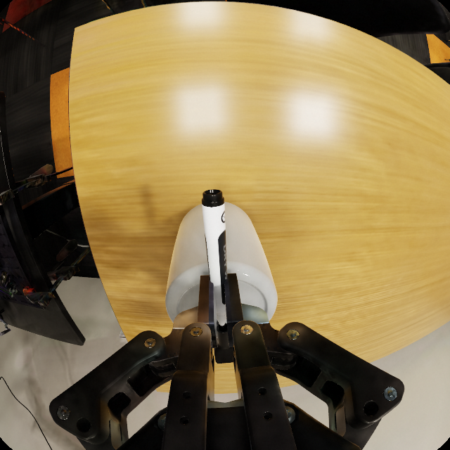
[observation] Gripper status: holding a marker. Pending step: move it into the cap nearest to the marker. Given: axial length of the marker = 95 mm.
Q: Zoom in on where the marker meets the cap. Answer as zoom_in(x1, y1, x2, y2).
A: zoom_in(180, 270, 280, 370)
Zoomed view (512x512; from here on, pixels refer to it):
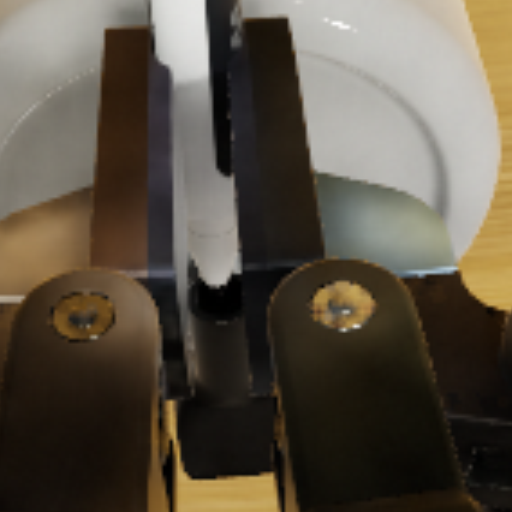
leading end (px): (217, 293)
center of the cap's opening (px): (220, 295)
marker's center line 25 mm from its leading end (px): (207, 172)
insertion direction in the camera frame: [0.05, 0.92, 0.40]
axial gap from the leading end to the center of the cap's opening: 3 mm
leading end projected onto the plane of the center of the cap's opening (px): (218, 306)
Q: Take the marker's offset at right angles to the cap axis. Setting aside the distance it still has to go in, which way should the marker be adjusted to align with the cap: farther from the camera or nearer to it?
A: Farther
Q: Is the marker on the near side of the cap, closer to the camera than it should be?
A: Yes
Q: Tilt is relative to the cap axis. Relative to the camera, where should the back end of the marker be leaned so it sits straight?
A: Away from the camera
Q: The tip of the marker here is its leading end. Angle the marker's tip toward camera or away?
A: toward
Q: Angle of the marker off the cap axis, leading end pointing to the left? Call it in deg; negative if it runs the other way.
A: 1
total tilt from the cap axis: 3°
